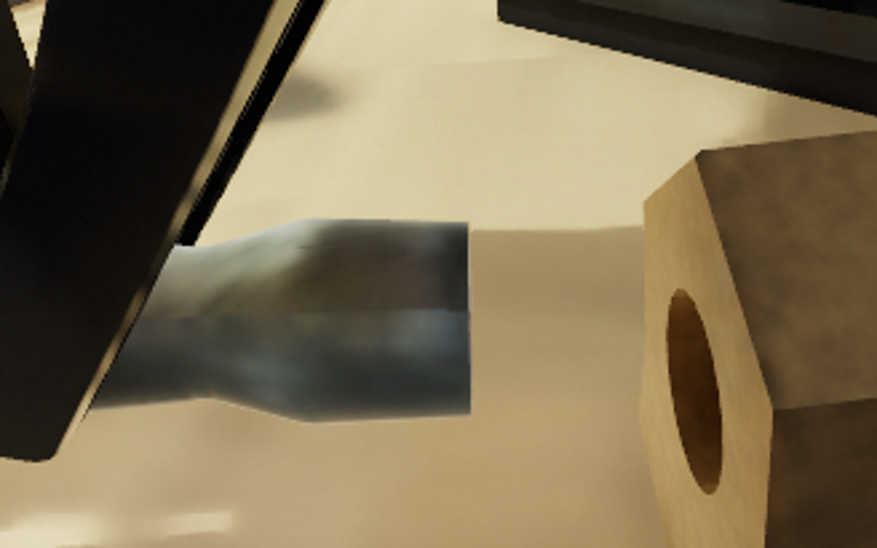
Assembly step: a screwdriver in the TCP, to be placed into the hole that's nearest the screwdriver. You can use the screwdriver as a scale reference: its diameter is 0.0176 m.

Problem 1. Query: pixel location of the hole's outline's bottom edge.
(706, 494)
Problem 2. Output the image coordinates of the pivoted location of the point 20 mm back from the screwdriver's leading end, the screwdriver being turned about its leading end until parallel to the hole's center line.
(238, 347)
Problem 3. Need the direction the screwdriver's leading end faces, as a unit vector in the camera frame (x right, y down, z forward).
[1.00, -0.02, 0.05]
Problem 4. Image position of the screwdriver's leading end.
(470, 318)
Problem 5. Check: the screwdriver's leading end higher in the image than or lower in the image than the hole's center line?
higher
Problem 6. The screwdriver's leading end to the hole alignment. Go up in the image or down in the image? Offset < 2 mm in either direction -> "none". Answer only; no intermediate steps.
down
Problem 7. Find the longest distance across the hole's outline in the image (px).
207 px
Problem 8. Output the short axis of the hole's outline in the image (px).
48 px
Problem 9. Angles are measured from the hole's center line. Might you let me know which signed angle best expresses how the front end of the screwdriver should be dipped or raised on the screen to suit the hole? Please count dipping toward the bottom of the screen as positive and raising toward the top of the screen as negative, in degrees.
-6°
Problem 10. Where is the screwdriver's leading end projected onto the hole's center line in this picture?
(483, 417)
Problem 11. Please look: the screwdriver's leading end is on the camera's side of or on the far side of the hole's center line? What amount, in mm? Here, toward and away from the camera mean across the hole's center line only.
camera's side, 5.4 mm
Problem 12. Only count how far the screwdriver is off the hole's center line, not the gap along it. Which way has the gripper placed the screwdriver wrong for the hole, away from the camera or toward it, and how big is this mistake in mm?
Toward the camera, 5.4 mm.
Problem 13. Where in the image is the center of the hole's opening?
(691, 390)
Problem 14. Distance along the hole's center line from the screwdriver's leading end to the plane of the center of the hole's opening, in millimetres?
19.6 mm
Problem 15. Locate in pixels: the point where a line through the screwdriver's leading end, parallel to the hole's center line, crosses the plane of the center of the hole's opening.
(692, 291)
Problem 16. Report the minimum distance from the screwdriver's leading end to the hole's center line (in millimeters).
10.4 mm
